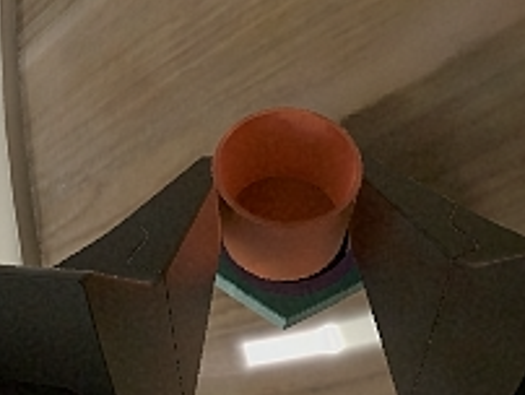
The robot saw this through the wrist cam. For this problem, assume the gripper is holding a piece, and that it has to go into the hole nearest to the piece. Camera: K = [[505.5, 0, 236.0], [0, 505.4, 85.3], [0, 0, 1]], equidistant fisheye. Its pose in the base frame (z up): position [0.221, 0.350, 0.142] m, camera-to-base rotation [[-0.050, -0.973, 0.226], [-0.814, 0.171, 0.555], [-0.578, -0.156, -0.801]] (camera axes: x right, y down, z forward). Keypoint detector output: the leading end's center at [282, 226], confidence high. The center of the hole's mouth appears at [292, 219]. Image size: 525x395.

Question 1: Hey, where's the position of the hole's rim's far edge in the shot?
[296, 160]
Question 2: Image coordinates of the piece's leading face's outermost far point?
[286, 175]
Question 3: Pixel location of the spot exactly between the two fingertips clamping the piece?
[273, 177]
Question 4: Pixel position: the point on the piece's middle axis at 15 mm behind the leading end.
[285, 191]
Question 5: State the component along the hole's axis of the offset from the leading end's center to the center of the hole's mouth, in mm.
7.1
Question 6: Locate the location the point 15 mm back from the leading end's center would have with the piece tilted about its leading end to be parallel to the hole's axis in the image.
[283, 203]
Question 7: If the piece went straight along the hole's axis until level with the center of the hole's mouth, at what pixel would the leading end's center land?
[282, 234]
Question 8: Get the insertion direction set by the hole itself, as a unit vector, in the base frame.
[-0.35, 0.50, -0.79]
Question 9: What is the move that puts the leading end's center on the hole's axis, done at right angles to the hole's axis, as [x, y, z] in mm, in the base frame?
[3.7, -1.6, -2.6]
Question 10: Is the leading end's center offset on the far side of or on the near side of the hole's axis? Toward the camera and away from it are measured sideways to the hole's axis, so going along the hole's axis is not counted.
Near side
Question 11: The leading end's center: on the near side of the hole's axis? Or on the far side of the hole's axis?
Near side
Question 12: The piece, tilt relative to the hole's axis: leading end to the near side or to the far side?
Near side
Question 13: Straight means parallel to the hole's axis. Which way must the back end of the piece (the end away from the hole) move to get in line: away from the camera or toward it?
Toward it
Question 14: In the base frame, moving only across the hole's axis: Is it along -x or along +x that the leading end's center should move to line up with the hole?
+x
